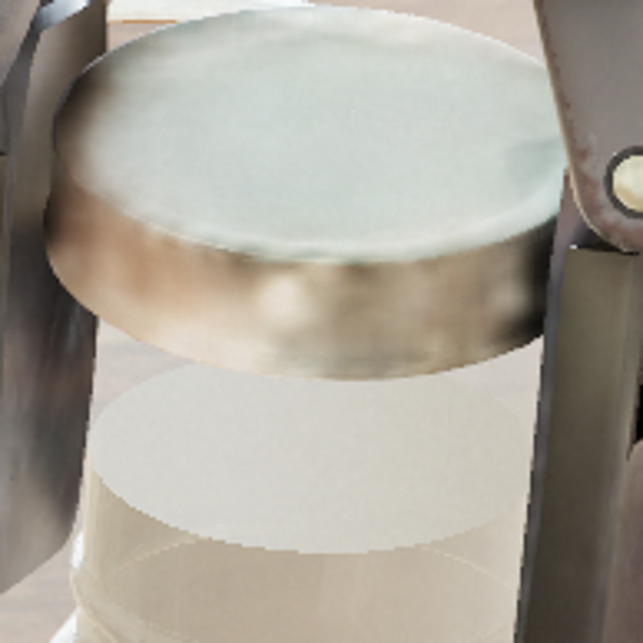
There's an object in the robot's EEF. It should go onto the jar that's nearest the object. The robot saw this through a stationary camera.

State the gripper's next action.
Tilt the object's top 3.8° to the far side, pivoting on its bottom. Shift the object 5 mm to the near side. Then guide it straight on.

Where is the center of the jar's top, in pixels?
[313, 447]

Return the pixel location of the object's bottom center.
[324, 245]

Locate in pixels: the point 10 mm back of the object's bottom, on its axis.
[329, 135]

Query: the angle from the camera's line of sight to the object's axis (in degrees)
61.1

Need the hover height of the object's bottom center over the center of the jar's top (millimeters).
16

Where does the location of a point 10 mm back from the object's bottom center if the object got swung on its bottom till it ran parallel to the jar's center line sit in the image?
[327, 132]

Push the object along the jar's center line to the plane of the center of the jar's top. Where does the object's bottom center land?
[320, 418]

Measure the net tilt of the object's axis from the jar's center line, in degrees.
3.9

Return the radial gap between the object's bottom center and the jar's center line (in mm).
5
